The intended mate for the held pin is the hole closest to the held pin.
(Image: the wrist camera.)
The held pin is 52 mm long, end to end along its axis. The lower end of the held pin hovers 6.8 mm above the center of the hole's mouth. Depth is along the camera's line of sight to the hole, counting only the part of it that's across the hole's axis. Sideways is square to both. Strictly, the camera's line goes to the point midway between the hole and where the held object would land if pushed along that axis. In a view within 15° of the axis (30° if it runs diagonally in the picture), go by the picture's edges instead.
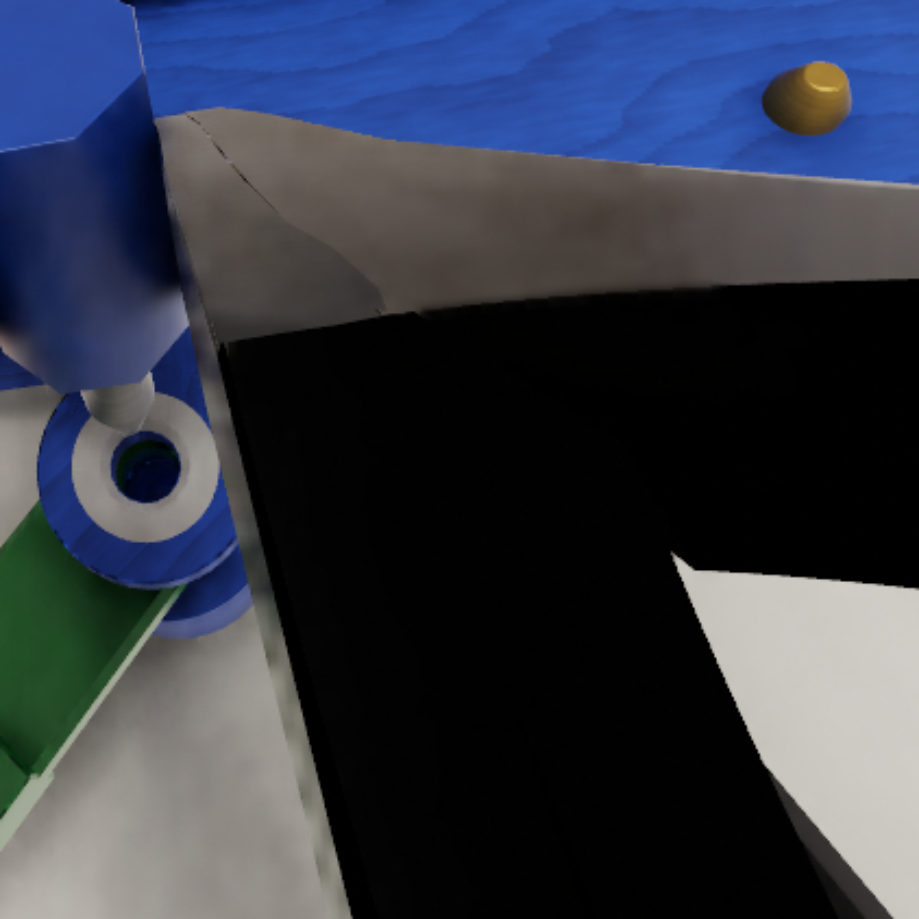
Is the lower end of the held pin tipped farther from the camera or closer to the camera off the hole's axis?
Closer

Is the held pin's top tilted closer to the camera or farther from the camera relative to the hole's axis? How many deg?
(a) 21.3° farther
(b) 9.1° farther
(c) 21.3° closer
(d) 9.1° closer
b

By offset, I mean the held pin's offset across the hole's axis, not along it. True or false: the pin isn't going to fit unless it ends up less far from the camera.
True

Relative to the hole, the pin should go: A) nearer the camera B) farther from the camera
A

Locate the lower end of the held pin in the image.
[129, 425]

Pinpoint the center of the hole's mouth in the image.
[144, 464]

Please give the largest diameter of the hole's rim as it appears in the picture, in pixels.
81

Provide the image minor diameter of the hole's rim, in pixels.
78

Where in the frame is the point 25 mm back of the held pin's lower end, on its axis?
[88, 292]

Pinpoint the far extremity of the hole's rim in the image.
[126, 428]

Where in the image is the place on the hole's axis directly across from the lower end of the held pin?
[135, 447]

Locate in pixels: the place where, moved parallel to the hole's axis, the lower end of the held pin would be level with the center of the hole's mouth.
[137, 443]
